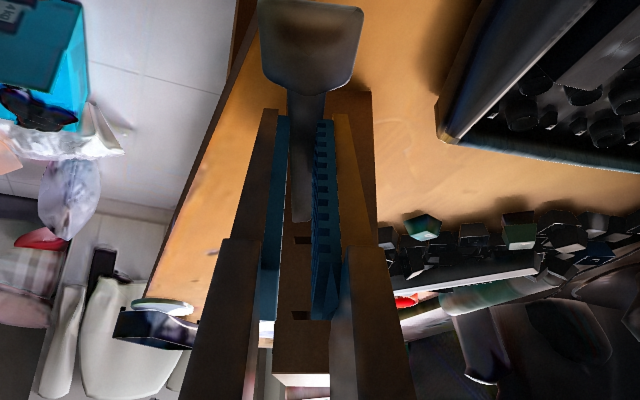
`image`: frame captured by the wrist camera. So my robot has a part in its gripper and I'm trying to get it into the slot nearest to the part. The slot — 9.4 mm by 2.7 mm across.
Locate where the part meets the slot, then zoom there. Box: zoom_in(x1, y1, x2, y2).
zoom_in(230, 90, 430, 290)
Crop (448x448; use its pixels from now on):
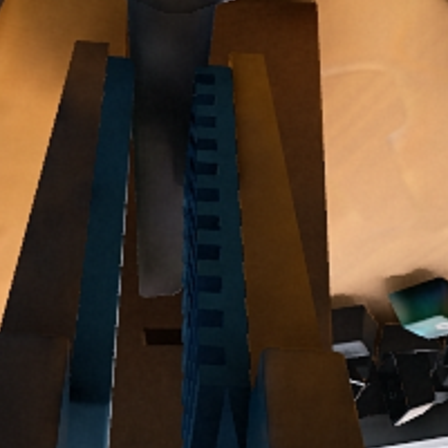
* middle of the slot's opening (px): (174, 336)
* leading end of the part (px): (159, 294)
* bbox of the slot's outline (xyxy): [142, 328, 205, 345]
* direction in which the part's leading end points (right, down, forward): [-0.07, 0.79, 0.61]
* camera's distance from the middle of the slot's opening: 15.4 cm
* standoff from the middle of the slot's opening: 22.7 mm
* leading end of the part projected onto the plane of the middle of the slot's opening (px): (169, 355)
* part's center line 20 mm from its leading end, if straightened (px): (149, 222)
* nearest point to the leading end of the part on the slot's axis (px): (165, 273)

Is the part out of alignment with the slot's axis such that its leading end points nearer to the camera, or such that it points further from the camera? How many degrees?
25 degrees nearer

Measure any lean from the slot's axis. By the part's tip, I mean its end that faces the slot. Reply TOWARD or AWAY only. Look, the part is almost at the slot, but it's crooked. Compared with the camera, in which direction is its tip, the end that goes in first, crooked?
TOWARD

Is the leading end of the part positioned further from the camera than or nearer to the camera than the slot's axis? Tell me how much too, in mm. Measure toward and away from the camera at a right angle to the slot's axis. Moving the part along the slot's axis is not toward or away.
2.8 mm nearer

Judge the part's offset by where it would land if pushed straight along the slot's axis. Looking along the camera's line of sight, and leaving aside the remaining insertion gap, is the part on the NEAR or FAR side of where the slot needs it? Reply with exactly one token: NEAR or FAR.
NEAR

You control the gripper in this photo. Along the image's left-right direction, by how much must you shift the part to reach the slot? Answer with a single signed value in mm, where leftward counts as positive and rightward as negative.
-1.1 mm

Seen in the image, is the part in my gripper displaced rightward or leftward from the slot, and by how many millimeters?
Leftward, 1.1 mm

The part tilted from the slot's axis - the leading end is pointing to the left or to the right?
left

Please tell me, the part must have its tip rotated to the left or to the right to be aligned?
To the right.

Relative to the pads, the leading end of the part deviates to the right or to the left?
right
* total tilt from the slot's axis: 27 degrees
